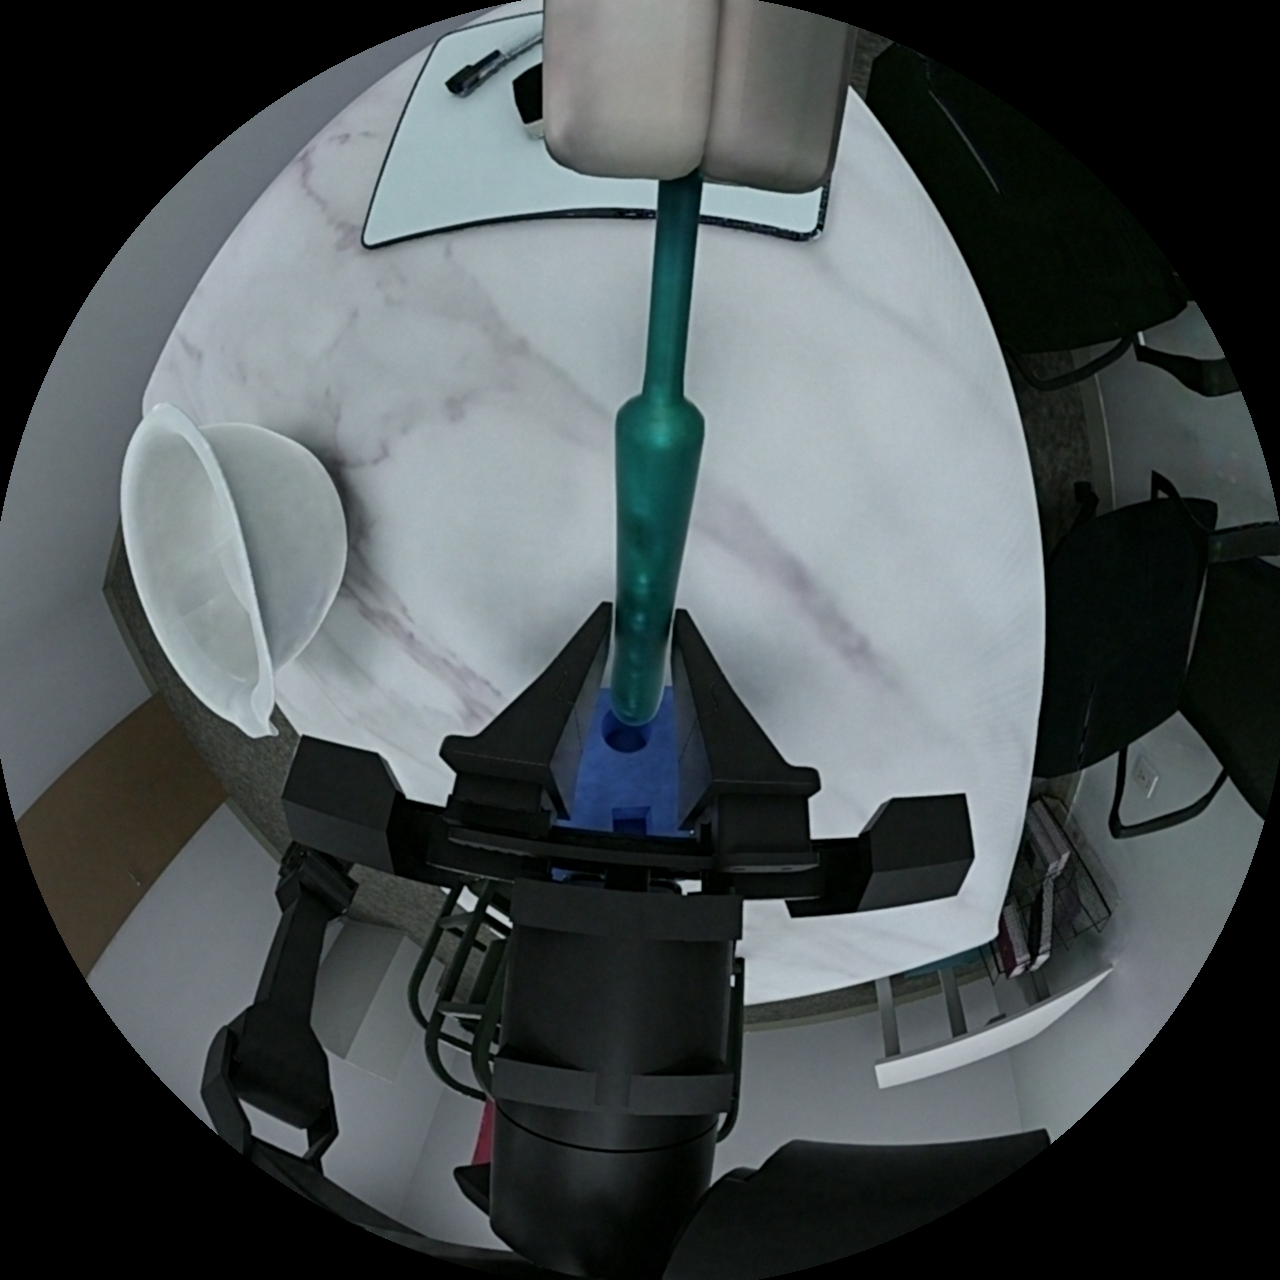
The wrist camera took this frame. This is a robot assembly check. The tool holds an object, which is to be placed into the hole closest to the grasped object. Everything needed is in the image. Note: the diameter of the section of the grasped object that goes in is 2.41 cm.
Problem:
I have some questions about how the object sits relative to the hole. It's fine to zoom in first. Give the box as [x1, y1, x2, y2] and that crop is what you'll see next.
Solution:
[510, 620, 720, 830]
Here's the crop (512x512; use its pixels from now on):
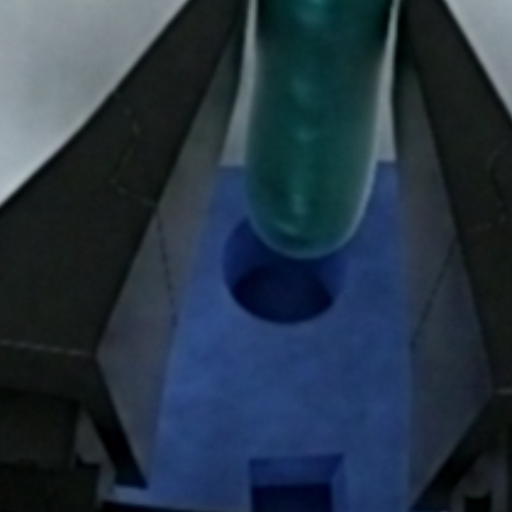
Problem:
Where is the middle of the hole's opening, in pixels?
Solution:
[284, 263]
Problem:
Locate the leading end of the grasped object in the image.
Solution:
[303, 209]
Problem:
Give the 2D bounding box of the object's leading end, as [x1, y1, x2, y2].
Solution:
[249, 160, 358, 260]
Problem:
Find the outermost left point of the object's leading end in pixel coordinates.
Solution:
[249, 203]
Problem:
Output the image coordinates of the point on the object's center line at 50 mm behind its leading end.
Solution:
[315, 81]
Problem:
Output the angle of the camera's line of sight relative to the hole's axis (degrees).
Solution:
21 deg
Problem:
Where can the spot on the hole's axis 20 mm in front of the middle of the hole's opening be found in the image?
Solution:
[288, 227]
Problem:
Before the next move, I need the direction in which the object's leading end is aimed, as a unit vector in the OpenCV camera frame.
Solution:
[-0.05, 0.54, 0.84]
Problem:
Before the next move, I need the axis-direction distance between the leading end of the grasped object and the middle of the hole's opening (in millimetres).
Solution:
22 mm
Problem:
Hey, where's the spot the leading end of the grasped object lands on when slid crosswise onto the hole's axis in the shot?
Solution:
[288, 223]
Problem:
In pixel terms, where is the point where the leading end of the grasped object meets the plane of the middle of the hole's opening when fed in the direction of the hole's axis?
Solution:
[298, 250]
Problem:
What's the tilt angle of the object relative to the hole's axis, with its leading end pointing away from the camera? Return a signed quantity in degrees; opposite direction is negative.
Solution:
0
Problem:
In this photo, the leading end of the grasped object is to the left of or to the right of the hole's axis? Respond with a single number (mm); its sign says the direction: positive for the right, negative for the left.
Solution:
3
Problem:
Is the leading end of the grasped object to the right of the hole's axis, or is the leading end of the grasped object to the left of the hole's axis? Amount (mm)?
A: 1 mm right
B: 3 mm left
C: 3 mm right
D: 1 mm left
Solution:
C
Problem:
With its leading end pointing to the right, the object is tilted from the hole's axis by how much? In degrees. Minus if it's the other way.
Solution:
1
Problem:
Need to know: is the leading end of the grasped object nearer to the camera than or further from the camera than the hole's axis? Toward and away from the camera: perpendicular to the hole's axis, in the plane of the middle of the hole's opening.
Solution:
further
